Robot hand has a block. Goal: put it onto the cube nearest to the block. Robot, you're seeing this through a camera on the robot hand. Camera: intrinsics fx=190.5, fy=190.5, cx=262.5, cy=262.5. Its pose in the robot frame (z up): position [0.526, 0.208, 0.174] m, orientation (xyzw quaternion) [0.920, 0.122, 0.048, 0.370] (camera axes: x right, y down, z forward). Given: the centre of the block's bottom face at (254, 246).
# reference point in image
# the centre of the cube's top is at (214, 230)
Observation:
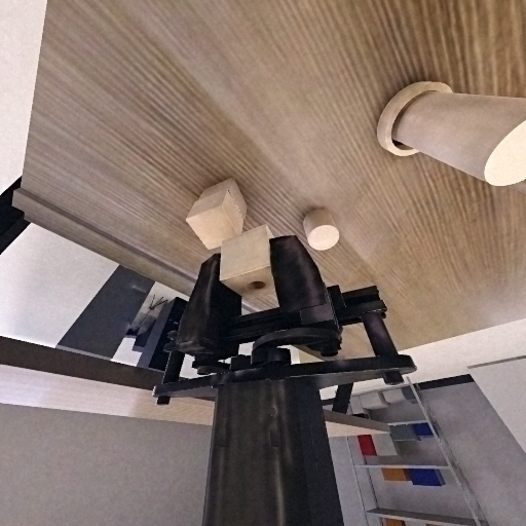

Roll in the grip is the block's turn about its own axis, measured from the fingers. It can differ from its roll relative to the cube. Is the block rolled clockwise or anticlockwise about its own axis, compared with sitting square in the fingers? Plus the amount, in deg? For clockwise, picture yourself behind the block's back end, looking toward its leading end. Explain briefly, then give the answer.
Across its leading end, its midline runs from (234, 253) to (275, 238)
Square in the fingers, that would run from (233, 253) to (276, 239)
So it's rolled about 1° anticlockwise
Answer: Anticlockwise, 1°
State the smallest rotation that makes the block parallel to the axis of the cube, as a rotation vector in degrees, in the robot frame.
[-11, -8, 0]
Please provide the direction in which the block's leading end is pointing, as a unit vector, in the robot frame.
[-0.13, 0.19, -0.97]
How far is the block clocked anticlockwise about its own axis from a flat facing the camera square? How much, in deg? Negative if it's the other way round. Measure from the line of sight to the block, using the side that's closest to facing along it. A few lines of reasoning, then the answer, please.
Across its leading end, its midline runs from (234, 253) to (275, 238)
Square to the camera, that would run from (230, 247) to (277, 245)
So it's rolled about 24° anticlockwise
Answer: 24
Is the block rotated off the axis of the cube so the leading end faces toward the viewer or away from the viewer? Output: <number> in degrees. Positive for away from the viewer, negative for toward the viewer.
-11
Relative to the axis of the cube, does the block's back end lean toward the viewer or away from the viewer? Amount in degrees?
Away, 11°
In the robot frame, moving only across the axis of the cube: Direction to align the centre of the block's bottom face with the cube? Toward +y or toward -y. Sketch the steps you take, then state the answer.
Move to the right ≈ -28.2 mm, along [1.00, 0.00, 0.00]
Move away from the viewer ≈ 12.2 mm, along [0.00, -1.00, 0.00]
y: -28.2 × 0.0 + 12.2 × -1.0 = -12.2 mm
Answer: -y
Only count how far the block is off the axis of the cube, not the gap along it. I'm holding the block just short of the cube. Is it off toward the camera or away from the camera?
It's off toward the camera.
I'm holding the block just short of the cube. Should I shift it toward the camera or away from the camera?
I should shift it away from the camera.
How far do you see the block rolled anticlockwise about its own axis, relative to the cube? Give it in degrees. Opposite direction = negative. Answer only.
3
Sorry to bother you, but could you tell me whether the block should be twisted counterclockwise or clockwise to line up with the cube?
Clockwise
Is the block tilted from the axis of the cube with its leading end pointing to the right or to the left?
Left
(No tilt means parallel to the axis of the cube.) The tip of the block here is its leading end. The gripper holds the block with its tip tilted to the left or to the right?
The tip is tilted to the left.
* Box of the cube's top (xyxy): [184, 205, 241, 250]
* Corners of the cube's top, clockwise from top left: (184, 219), (221, 205), (241, 240), (208, 250)
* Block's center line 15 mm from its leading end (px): (255, 266)
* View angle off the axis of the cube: 37°
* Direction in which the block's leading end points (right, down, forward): [-0.08, -0.83, 0.55]
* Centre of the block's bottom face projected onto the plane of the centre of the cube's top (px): (255, 225)
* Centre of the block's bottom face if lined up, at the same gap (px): (207, 251)
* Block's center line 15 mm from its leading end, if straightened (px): (253, 263)
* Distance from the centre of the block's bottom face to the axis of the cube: 30.7 mm
